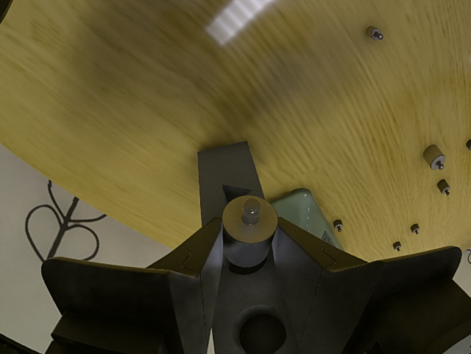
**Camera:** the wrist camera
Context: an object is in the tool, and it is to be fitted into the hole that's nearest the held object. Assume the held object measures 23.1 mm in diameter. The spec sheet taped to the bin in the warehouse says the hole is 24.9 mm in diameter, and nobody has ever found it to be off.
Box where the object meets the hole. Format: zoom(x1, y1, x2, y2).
zoom(190, 190, 310, 310)
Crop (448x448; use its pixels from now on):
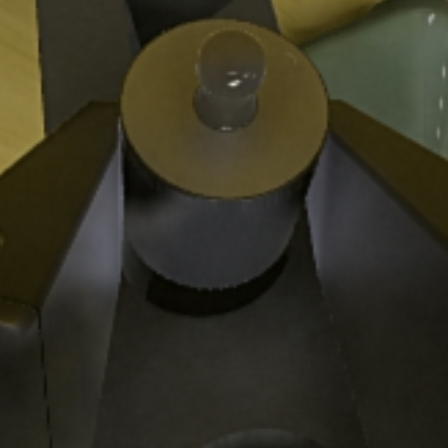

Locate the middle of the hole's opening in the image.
(204, 234)

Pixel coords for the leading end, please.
(208, 207)

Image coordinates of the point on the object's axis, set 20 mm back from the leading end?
(220, 134)

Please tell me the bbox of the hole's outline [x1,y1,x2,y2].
[117, 158, 293, 317]

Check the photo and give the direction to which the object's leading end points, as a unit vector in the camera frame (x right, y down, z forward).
[-0.03, 0.65, 0.76]

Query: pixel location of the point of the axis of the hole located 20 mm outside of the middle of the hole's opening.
(183, 161)

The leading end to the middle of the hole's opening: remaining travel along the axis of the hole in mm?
7.7 mm

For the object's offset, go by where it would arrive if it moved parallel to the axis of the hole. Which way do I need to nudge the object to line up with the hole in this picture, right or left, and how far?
Left, 1.5 mm

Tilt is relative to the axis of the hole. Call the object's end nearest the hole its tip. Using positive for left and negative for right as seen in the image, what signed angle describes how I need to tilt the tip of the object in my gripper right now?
-9.9°

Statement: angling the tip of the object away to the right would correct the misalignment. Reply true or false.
true

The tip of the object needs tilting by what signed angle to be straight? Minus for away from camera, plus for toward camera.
+6.3°

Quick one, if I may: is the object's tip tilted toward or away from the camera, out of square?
Away
